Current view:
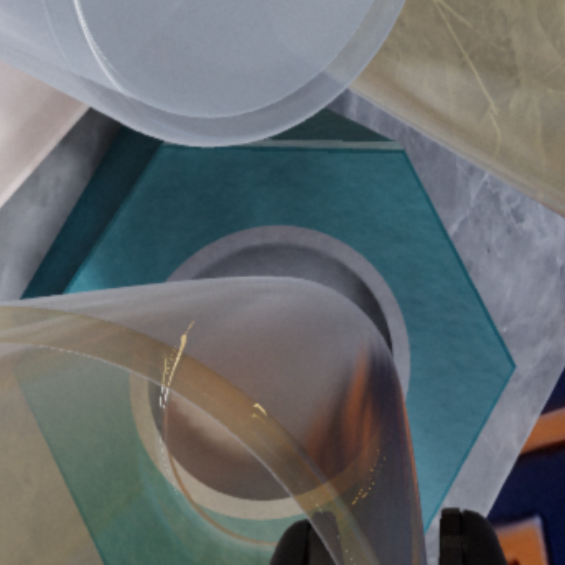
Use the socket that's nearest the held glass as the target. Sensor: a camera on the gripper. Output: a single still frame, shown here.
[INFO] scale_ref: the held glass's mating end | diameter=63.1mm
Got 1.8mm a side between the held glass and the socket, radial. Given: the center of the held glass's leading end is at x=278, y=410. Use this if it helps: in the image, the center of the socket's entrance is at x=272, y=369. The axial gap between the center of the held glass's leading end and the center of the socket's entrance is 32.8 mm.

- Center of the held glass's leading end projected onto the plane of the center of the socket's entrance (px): x=282, y=360
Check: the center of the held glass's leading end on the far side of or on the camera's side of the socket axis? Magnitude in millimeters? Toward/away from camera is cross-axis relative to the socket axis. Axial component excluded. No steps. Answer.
Camera's side, 2 mm
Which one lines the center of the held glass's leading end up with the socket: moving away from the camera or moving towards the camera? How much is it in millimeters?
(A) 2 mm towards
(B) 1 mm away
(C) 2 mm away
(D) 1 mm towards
C
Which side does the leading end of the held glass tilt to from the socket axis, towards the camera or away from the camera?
Away
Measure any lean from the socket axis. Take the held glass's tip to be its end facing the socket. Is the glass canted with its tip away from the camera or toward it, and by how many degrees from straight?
Tip away from the camera, 7.1°
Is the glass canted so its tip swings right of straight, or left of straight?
Right
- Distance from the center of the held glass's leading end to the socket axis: 3 mm
